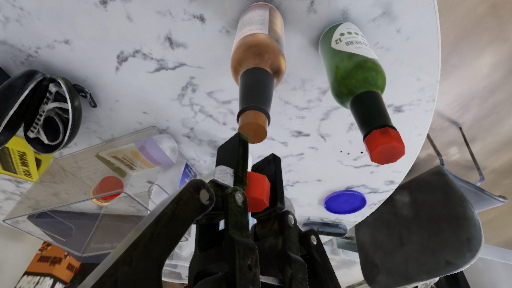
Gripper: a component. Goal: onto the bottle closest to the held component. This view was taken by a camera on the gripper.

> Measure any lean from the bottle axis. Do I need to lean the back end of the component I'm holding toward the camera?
Yes.

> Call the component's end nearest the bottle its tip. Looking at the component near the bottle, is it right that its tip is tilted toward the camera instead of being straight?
Yes

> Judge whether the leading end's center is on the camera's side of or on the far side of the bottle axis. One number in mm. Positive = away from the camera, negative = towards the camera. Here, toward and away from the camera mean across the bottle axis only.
4.3

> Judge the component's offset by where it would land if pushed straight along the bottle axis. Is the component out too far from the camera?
Yes

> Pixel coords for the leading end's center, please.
(249, 181)

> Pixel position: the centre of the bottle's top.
(252, 133)

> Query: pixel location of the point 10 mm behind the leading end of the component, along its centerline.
(247, 197)

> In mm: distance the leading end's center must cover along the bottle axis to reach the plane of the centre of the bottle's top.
36.7 mm

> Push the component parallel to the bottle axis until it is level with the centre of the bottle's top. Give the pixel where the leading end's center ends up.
(252, 138)

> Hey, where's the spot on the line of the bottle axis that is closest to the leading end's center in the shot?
(248, 177)
